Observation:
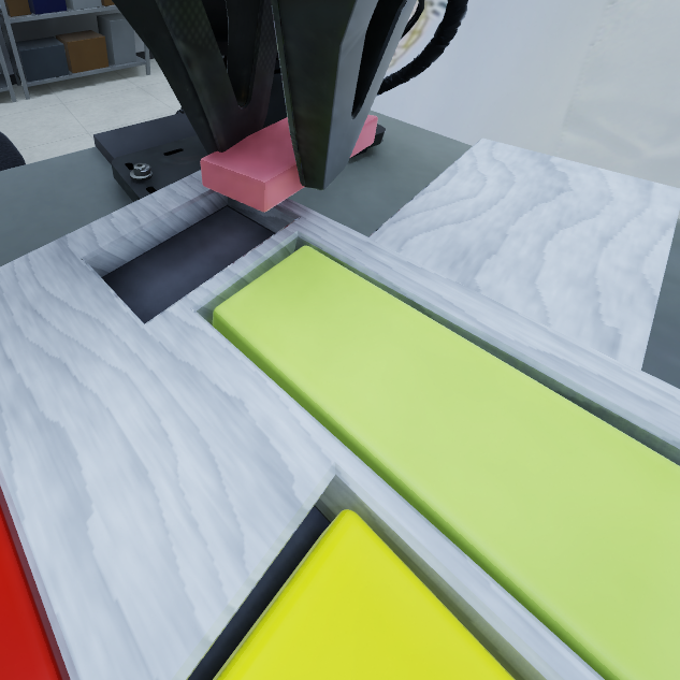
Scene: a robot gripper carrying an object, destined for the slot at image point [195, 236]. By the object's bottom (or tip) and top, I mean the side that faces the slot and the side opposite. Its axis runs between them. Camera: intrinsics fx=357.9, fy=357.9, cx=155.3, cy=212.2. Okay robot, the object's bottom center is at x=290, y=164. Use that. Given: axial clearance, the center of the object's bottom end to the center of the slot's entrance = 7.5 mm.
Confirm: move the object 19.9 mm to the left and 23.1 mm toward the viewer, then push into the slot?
Not yet. Swing the object's top 6 deg to the right and 3 deg toward the viewer, pivoting on its bottom. Then make that move, and slide it straight in.
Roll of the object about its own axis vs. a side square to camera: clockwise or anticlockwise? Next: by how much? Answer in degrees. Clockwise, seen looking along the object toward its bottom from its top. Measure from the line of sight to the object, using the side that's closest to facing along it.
35 deg clockwise
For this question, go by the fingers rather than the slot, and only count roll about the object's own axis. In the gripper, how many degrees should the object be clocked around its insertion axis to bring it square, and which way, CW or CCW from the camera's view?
10° CCW
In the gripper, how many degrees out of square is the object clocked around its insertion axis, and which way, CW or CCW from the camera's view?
10° CW
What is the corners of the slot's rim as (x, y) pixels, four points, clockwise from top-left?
x=82, y=258, x=228, y=180, x=298, y=216, x=143, y=324
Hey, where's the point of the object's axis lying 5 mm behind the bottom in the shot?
x=291, y=146
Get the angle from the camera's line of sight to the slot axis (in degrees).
49
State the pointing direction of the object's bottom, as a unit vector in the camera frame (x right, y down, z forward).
[0.15, 0.84, 0.53]
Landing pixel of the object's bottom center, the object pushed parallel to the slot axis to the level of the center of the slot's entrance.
x=285, y=189
